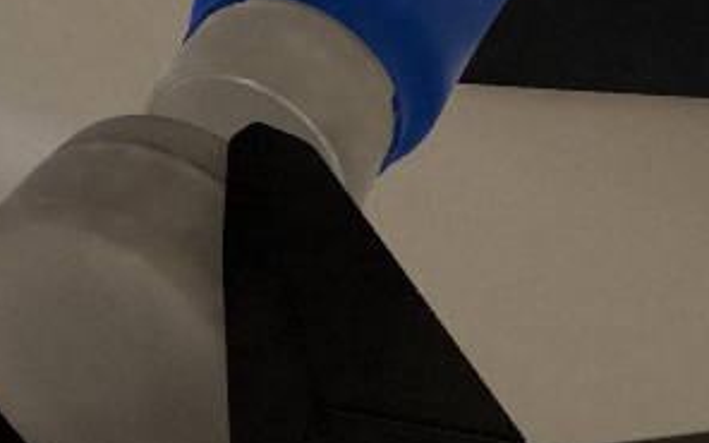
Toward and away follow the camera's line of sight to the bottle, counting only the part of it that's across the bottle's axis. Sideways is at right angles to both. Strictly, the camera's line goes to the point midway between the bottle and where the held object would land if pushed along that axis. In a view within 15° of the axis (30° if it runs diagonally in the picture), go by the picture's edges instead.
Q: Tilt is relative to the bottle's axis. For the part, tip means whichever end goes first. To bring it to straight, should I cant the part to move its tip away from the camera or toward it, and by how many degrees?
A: Tip toward the camera, 9°
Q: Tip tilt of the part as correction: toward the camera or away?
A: As correction, the tip should be tilted 9° toward the camera.
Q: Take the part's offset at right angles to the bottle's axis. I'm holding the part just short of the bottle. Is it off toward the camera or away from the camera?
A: It's off away from the camera.
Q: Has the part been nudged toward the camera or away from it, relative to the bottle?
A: Away from it
